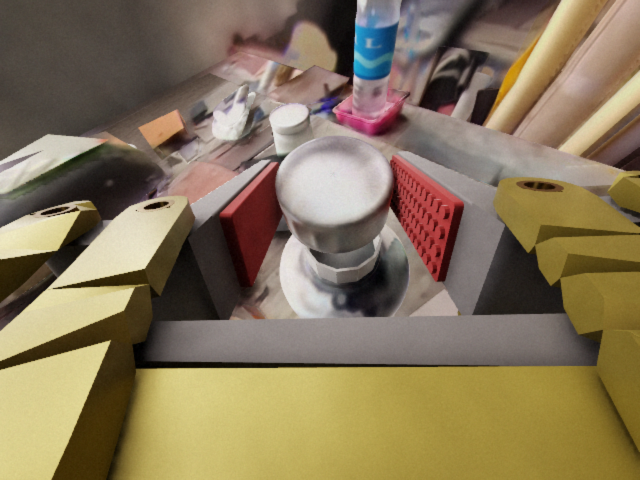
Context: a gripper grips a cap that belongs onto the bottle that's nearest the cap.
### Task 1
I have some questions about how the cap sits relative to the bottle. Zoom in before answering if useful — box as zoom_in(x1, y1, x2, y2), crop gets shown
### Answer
zoom_in(270, 130, 450, 310)
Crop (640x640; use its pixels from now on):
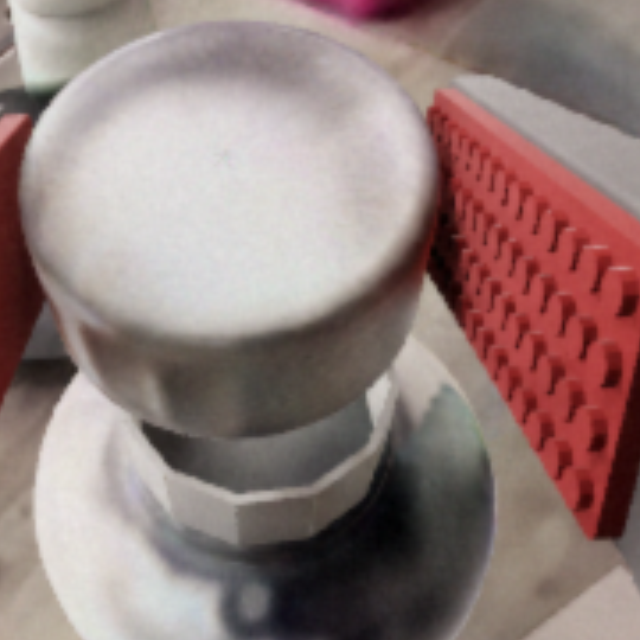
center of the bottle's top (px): (254, 374)
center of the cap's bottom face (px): (232, 274)
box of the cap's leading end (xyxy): [53, 136, 418, 442]
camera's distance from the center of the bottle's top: 12.5 cm
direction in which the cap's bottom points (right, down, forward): [0.08, 0.45, 0.89]
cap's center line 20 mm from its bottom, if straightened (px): (226, 160)
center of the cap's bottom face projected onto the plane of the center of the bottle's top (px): (236, 354)
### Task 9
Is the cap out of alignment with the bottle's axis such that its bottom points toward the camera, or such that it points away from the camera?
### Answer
away
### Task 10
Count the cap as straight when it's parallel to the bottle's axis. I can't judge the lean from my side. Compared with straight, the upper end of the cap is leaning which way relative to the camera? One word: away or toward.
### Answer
toward
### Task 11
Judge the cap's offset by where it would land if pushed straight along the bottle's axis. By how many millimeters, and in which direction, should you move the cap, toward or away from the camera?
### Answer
3.7 mm toward the camera
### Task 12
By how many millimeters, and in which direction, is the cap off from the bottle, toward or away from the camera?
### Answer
3.7 mm away from the camera
